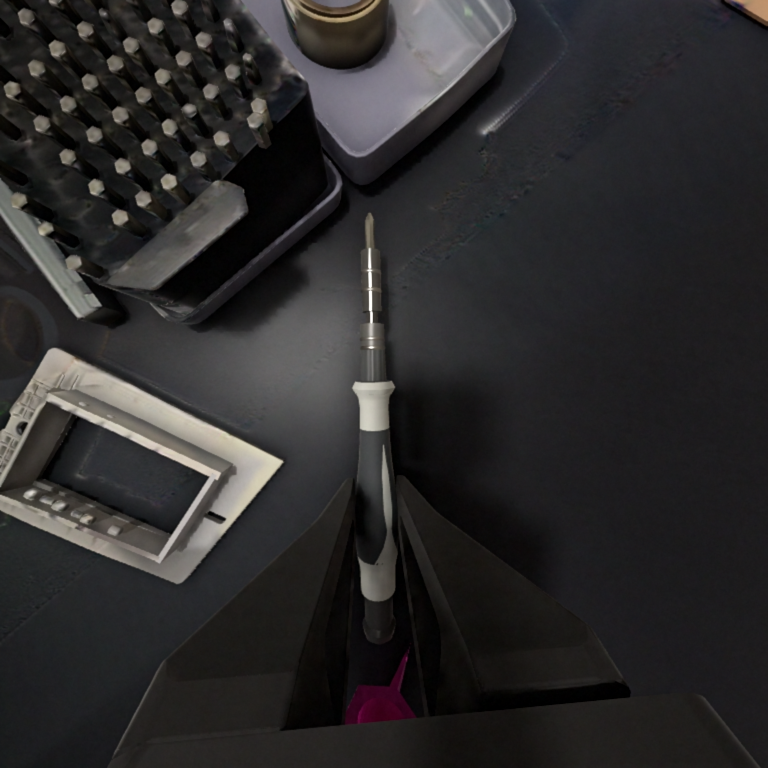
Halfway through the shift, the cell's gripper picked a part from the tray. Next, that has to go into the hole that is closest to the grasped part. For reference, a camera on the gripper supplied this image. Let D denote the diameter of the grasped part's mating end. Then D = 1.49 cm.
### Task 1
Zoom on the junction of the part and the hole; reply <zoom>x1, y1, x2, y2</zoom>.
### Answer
<zoom>190, 428, 530, 768</zoom>
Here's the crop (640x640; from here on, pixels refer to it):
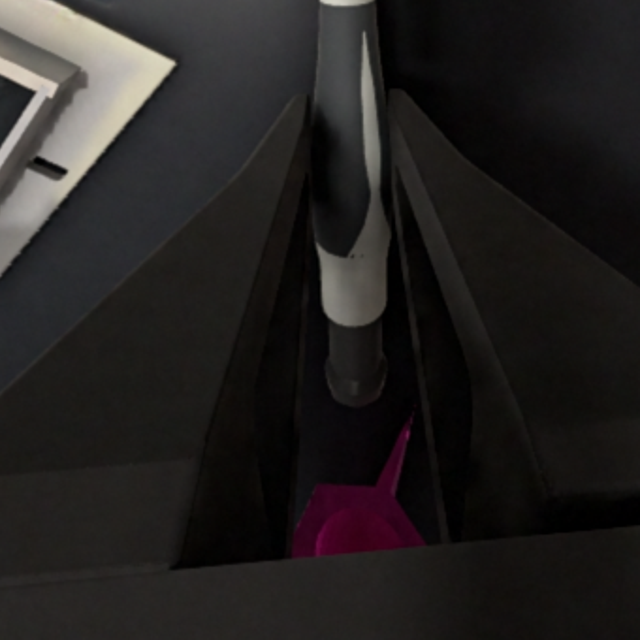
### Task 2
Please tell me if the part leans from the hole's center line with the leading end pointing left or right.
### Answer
right
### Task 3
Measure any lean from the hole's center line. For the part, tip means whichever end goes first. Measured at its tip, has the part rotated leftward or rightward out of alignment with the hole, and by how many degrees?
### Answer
Rightward, 13°
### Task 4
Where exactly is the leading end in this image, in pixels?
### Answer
(356, 379)
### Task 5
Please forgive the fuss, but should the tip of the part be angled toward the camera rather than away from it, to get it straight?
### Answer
Yes
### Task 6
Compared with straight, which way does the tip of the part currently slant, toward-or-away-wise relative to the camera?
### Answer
Away from the camera
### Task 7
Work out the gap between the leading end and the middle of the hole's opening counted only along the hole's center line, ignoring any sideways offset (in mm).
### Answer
12.9
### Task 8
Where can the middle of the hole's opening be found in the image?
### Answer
(363, 561)
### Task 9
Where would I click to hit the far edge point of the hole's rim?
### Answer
(372, 511)
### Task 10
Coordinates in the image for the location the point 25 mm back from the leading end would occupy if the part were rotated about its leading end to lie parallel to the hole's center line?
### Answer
(382, 265)
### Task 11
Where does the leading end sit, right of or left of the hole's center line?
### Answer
left
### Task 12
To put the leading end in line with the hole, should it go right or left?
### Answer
right
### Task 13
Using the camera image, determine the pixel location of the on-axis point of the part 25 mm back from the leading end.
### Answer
(353, 270)
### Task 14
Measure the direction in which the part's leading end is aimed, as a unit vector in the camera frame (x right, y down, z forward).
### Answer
[0.02, 1.00, 0.08]
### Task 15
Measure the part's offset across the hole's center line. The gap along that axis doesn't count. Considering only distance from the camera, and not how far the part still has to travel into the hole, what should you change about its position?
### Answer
Move it closer to the camera
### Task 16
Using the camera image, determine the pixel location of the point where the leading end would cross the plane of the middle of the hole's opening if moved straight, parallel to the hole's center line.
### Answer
(342, 438)
